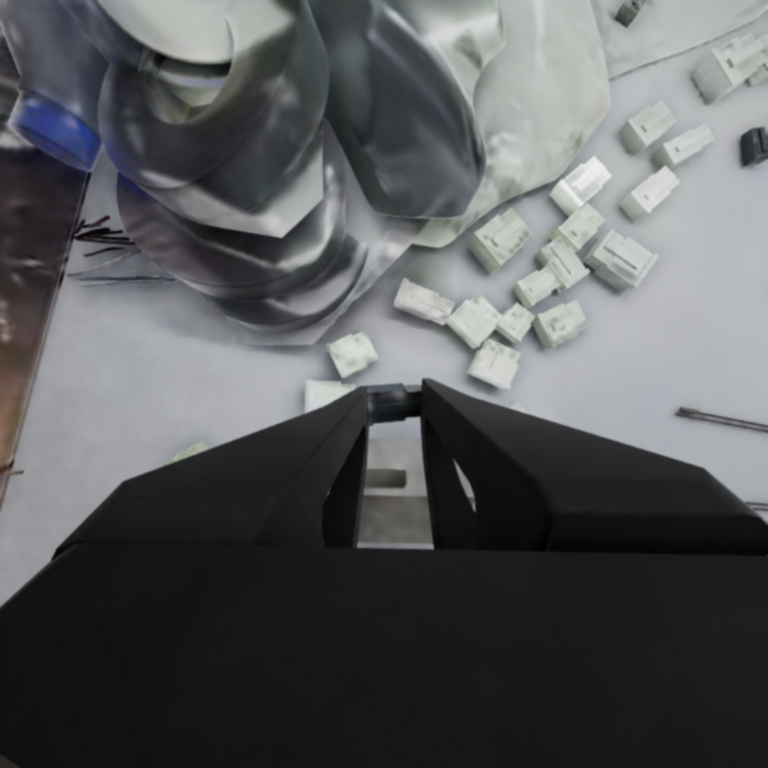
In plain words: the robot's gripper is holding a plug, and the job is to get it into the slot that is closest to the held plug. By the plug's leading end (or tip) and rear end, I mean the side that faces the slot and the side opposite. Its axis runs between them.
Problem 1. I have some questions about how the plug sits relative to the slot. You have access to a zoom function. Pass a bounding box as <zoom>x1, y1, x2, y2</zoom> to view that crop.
<zoom>320, 350, 490, 520</zoom>
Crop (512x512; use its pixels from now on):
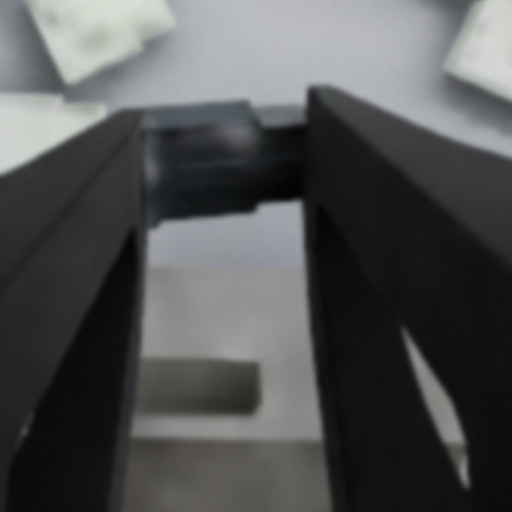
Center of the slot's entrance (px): (174, 385)
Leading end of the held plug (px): (223, 207)
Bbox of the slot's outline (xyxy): [84, 356, 263, 417]
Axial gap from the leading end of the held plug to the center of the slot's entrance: 28.5 mm
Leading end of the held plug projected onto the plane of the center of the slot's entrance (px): (215, 386)
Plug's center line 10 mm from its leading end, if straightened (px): (226, 132)

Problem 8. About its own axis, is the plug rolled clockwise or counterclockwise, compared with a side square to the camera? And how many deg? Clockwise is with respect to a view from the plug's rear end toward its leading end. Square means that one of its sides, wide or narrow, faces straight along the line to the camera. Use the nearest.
13° counterclockwise

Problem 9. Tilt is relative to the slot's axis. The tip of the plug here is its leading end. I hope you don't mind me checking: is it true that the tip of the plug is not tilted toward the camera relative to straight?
No

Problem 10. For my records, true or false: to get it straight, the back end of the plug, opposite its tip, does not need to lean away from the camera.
True

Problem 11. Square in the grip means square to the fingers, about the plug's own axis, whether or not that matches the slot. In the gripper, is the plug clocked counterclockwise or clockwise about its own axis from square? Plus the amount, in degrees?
12° counterclockwise

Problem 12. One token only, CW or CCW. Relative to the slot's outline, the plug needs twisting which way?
CW

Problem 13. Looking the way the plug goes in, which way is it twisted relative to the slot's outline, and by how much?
Counterclockwise, 11°

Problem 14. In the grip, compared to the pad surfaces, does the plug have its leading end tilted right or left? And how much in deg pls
1° left

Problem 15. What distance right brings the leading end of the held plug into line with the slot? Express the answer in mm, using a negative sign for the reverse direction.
-5.3
